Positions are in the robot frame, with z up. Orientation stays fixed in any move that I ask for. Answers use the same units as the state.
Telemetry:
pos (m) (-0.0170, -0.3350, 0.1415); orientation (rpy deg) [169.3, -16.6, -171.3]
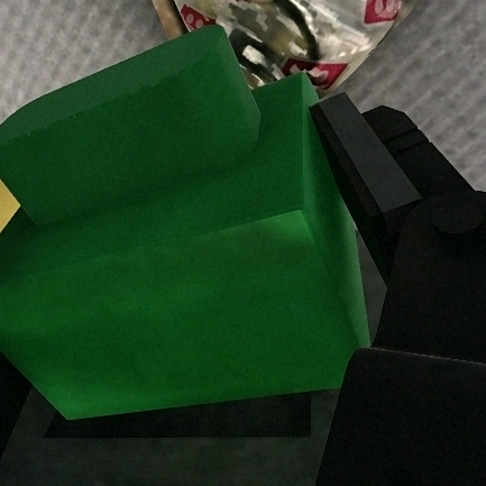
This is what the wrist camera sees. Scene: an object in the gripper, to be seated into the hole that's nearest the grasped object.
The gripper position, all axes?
(-0.0170, -0.3350, 0.1415)

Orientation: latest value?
[169.3, -16.6, -171.3]
